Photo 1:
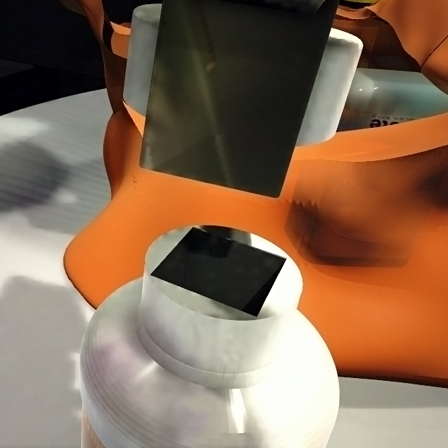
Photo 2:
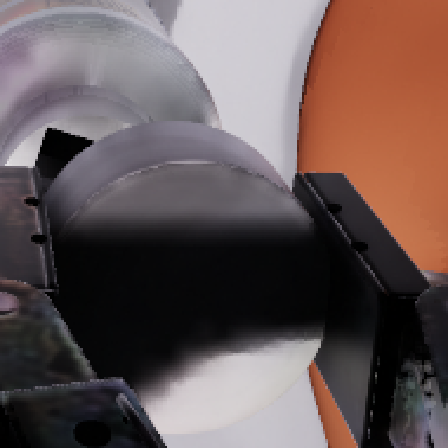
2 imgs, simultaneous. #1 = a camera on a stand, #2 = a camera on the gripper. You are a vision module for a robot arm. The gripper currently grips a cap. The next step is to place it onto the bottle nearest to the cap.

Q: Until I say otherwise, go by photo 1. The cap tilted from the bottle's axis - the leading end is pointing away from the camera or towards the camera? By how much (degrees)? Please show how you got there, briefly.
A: If it were straight, the cap would be seen about 72° from end-on
It's seen about 75° from end-on
Its tail end leans 75 - 72 = 3° away from the camera, so its leading end points towards the camera
So: 3° towards
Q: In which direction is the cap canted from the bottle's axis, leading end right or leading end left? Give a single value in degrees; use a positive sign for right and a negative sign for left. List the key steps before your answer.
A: Leading end at (226, 107)
10 mm back along its center line: (238, 53)
If it were straight, that would be at (235, 53)
The difference has a component of 3.0 px right
At about 5.72 px/mm, that's 3.0 / 5.72 = 0.5 mm
Its tail end leans asin(0.5 / 10) = 3° that way, so its leading end points left
So: -3
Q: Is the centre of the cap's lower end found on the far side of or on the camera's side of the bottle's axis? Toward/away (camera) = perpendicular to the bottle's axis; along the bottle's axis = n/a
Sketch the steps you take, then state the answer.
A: Photo 1: leading end at (226, 107), bottle at (222, 266)
Photo 2: leading end at (165, 250), bottle at (87, 203)
Let g be the gap along the axis, d the offset away from photo 1's camera, and s the offset to the right in photo 1
s ≈ -4.1 mm
In photo 1 it looks 29.3 mm out along the axis: 0.82 g + 0.58 d + 0.01 s = 29.3
In photo 2 it looks 9.6 mm across the axis (right is positive): 0.97 d - 0.24 s = 9.6
Solving: g = 29.5 mm, d = 8.9 mm
So: far side
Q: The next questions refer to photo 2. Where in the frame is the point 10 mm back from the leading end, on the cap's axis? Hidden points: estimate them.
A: (179, 283)
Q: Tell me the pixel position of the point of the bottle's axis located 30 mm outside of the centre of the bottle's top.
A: (102, 277)
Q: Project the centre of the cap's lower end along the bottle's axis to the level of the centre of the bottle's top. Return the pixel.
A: (140, 181)
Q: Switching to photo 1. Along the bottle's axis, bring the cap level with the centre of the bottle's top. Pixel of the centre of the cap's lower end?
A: (206, 239)
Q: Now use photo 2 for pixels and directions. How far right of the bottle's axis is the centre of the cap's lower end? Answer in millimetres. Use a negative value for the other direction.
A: 9.7
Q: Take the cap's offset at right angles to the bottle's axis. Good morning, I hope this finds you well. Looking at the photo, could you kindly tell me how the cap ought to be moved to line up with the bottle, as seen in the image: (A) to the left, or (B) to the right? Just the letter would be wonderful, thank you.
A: A
